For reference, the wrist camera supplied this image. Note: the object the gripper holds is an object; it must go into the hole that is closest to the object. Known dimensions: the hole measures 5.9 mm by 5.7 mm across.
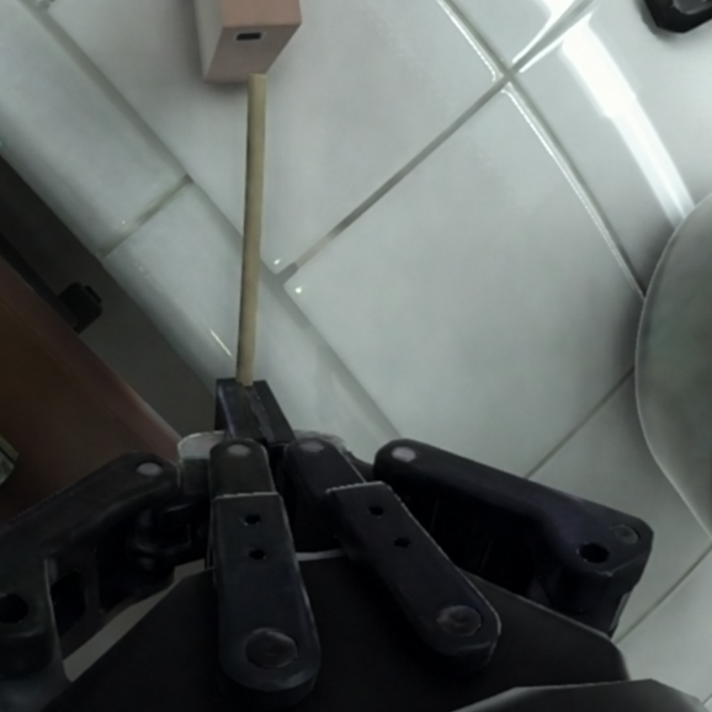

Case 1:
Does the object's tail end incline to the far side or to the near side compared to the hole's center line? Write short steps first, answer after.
If it were straight, the object would be seen about 77° from end-on
It's seen about 91° from end-on
Its tail end leans 91 - 77 = 14° to the far side, so its leading end points to the near side
Final answer: far side

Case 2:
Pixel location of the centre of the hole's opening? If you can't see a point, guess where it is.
(249, 36)

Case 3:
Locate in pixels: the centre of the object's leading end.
(257, 74)

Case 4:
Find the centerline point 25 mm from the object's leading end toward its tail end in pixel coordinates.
(254, 182)

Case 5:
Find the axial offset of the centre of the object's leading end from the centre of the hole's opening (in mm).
9.2

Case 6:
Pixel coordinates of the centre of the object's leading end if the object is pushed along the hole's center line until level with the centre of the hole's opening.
(252, 36)

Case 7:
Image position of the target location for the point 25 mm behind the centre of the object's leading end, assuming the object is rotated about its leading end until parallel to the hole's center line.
(269, 184)
